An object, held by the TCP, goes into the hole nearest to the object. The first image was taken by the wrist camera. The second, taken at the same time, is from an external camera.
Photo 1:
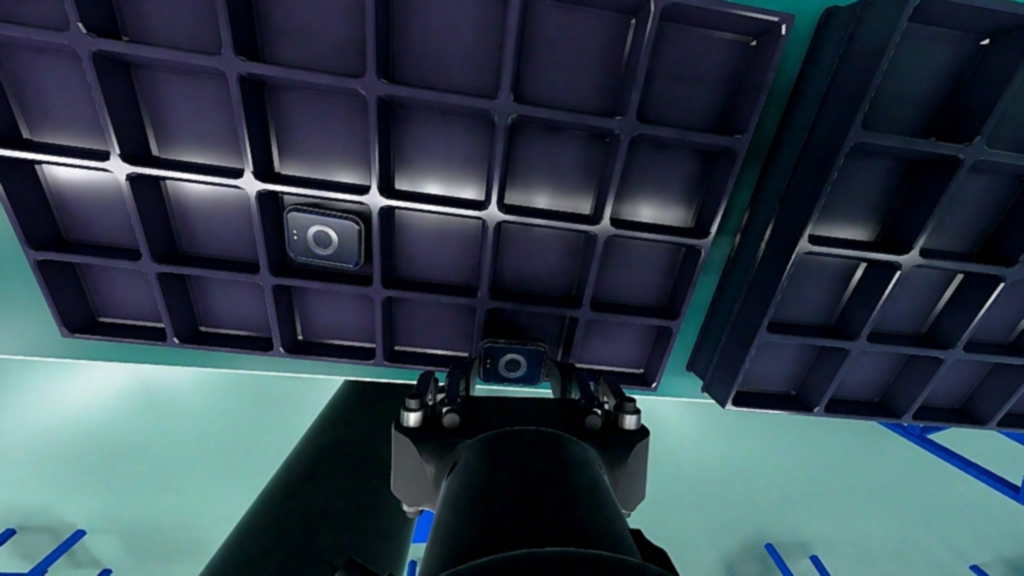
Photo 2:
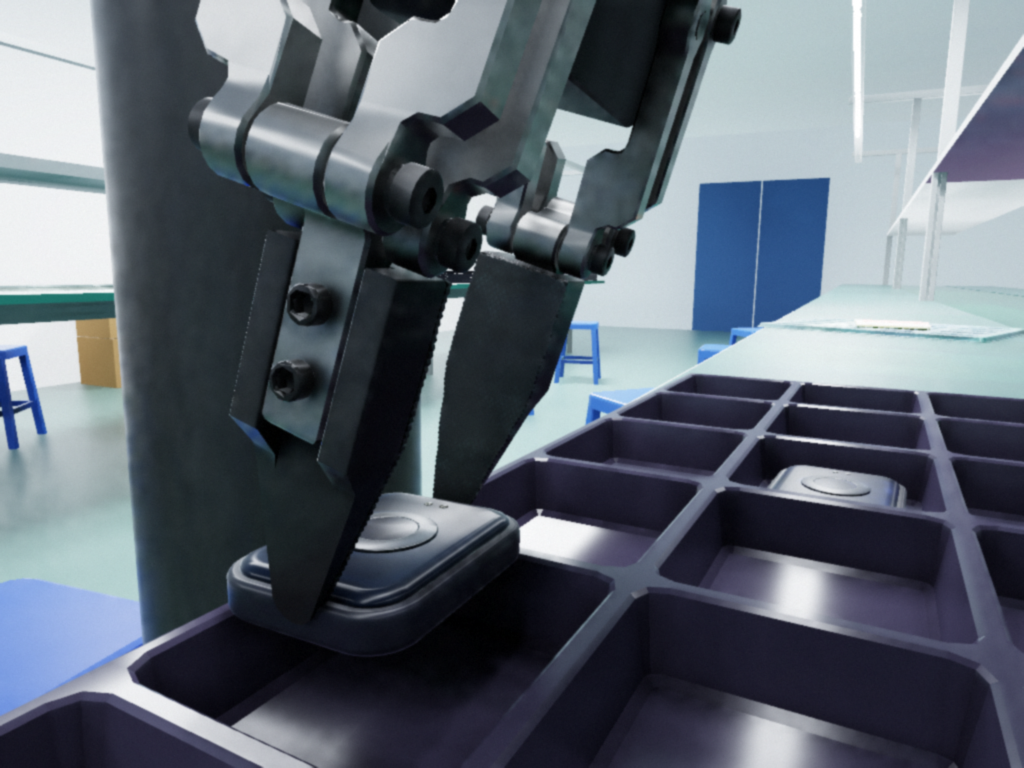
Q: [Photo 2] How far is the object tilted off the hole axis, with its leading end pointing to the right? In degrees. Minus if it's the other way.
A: 0
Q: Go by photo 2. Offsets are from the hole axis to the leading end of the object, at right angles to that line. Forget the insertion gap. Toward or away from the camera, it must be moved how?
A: Toward the camera
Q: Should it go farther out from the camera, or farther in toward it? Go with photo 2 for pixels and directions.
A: Farther in toward the camera, 14.9 mm.
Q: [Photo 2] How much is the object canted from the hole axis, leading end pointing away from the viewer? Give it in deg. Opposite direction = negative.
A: 0
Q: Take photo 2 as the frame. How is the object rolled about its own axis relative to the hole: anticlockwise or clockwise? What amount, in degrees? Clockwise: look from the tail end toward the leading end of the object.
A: anticlockwise, 2 degrees
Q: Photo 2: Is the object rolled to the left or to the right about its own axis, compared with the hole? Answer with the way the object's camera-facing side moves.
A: right
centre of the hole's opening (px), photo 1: (527, 345)
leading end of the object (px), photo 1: (512, 357)
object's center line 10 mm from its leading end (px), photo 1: (512, 365)
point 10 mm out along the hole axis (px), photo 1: (528, 353)
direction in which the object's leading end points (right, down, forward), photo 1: [-0.02, -0.37, 0.93]
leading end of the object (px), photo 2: (387, 580)
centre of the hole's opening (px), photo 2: (402, 617)
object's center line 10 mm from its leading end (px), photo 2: (385, 531)
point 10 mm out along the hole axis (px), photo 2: (401, 563)
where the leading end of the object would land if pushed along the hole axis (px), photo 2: (387, 581)
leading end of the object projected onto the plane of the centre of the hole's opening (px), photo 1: (512, 357)
